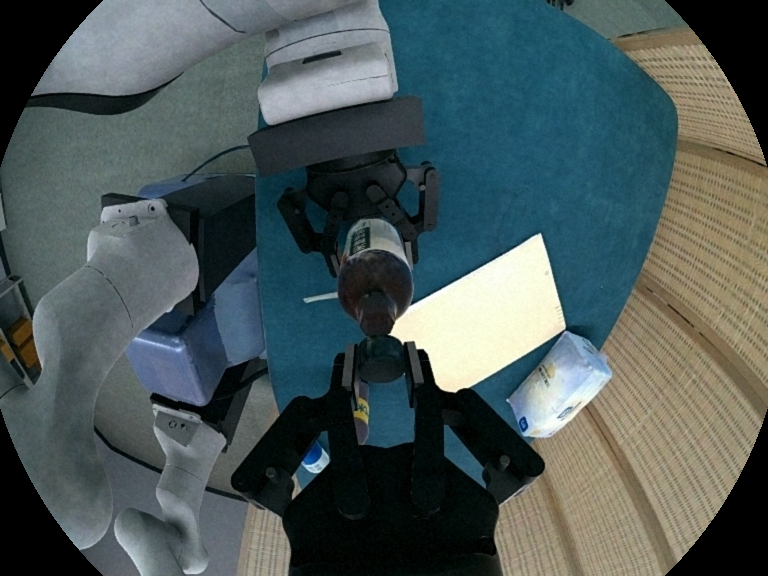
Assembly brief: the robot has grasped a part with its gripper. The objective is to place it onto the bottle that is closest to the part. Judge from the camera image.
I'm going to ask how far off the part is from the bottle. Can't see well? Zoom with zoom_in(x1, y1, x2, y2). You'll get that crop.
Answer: zoom_in(320, 280, 440, 400)
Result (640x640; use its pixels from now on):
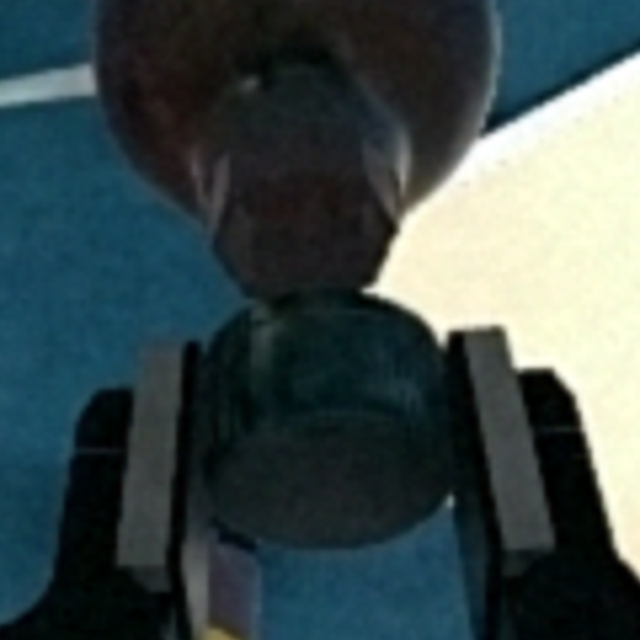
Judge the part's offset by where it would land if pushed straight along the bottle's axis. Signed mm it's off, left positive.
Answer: -1.7 mm
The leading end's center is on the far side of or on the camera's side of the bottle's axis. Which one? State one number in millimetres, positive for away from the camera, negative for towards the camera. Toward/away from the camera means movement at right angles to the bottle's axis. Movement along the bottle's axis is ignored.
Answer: +8.2
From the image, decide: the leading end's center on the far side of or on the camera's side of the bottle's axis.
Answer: Far side
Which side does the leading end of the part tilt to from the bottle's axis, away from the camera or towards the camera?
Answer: Towards
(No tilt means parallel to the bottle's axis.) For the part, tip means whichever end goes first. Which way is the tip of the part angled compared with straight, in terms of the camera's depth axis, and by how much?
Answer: Toward the camera, 10.5°
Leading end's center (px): (323, 365)
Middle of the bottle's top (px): (303, 240)
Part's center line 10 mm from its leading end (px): (327, 431)
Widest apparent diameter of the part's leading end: 242 px
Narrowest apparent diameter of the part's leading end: 148 px
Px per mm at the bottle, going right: 7.8
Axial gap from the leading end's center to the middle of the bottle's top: 15.3 mm
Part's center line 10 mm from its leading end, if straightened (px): (326, 421)
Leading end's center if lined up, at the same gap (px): (306, 315)
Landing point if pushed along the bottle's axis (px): (318, 288)
